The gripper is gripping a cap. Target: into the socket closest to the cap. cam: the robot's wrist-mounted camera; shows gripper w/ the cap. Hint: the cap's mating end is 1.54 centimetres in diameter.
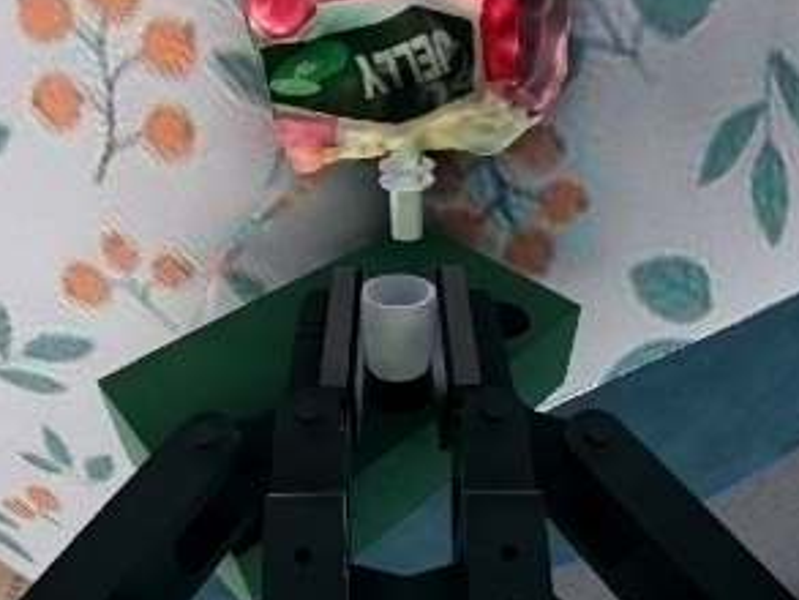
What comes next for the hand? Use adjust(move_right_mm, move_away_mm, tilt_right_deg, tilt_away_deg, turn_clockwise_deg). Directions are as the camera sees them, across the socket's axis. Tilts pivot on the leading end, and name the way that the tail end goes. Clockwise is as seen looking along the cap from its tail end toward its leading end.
adjust(0.2, 2.0, 1, -8, 0)
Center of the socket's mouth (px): (398, 389)
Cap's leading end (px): (398, 366)
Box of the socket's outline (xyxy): [365, 367, 431, 413]
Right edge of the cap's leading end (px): (429, 366)
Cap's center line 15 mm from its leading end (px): (397, 310)
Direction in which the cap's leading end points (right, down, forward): [-0.02, 0.89, 0.45]
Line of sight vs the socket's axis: 45°
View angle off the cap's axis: 55°
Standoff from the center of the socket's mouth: 9.5 mm
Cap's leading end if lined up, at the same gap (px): (398, 360)
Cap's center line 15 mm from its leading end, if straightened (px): (398, 315)
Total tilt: 8°
